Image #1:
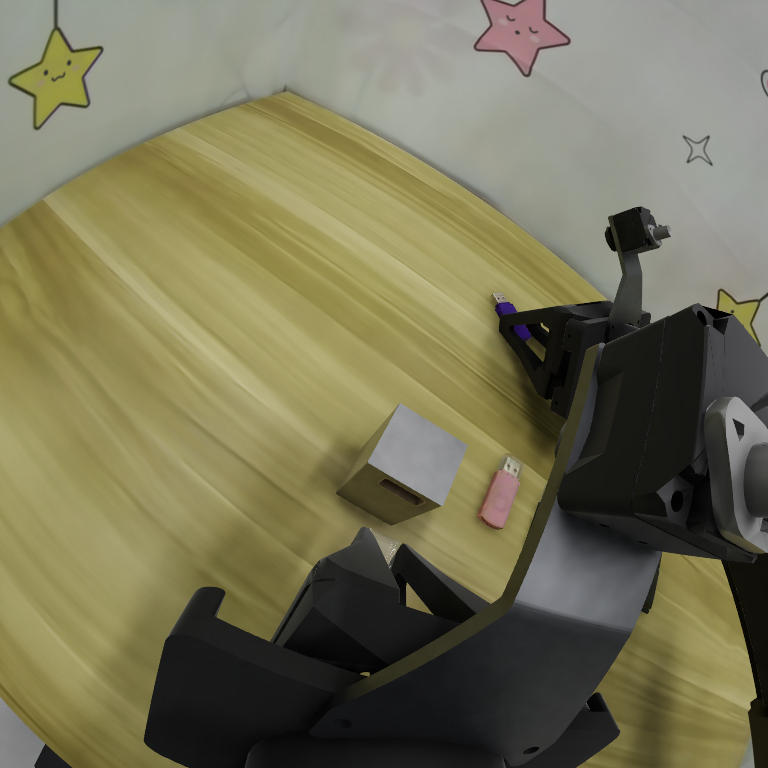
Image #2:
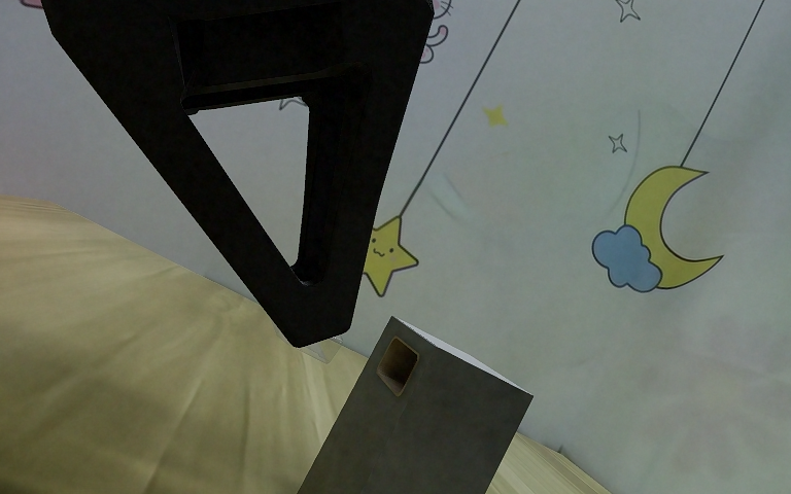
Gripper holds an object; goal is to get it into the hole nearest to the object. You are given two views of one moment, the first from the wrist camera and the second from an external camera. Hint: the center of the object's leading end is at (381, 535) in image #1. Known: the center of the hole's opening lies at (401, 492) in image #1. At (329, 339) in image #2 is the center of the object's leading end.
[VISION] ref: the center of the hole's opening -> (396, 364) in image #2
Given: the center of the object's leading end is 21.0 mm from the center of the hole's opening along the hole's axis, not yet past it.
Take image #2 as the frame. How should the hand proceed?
Tilt the object's tail end 2.3 degrees toward the bottom of the picture and 7.3 degrees further from the camera, pivoting on its leading end. Twist it 7.8 degrees anticlockwise, as seen from its tail end. Shift the object 1.9 mm toward the top of the picture. Then slide it straight in.
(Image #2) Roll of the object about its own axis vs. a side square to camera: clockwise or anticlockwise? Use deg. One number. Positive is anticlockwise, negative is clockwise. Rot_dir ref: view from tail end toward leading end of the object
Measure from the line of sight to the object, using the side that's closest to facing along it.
-15.5
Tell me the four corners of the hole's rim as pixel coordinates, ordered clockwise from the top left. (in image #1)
(377, 483), (385, 478), (425, 501), (415, 505)
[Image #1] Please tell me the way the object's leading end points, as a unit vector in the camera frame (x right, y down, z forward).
[0.31, -0.75, 0.58]
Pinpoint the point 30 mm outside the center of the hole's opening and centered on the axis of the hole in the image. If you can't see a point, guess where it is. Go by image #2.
(301, 318)
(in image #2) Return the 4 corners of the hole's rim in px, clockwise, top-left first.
(394, 336), (419, 356), (398, 395), (376, 370)
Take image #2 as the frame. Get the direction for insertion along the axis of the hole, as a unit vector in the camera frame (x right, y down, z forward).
[0.82, 0.47, 0.32]
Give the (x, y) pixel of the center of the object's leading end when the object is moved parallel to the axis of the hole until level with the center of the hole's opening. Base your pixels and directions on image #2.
(394, 371)
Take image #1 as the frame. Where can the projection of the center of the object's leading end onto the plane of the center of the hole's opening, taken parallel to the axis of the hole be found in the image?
(402, 494)
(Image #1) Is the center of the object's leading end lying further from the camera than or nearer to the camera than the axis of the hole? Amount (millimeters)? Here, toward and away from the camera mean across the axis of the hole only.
2.0 mm further
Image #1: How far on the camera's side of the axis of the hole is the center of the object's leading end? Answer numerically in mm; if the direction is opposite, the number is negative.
-2.0
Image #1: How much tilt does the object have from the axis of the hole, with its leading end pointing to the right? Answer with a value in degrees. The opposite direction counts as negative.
-7.5
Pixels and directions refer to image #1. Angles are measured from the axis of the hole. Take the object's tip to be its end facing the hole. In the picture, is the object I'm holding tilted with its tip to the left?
Yes
